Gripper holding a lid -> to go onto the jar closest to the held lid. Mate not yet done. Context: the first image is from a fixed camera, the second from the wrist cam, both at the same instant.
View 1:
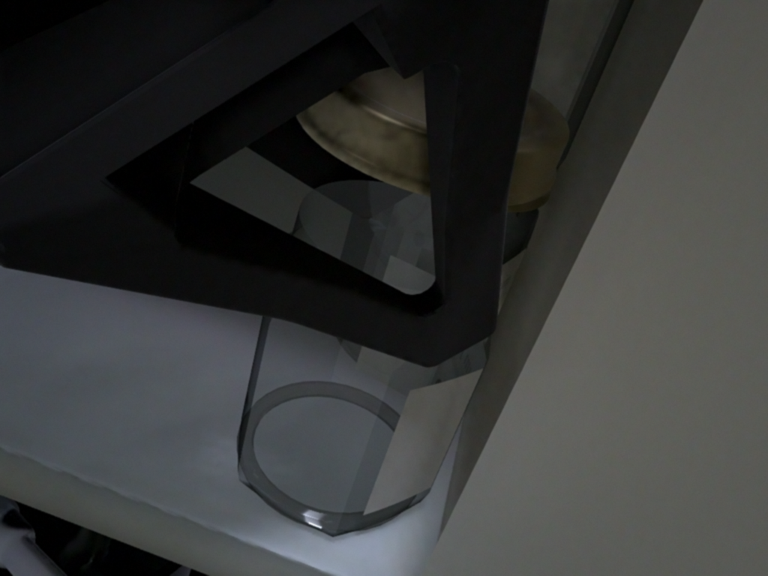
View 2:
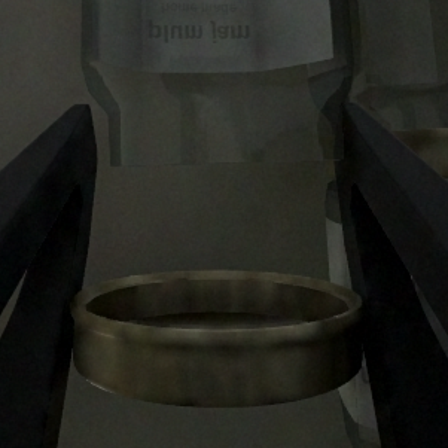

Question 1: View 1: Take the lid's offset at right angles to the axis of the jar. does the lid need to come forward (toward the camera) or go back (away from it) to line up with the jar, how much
back, 3.2 mm
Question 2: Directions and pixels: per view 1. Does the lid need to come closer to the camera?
No.
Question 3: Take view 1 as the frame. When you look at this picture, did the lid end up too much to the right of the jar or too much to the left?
left
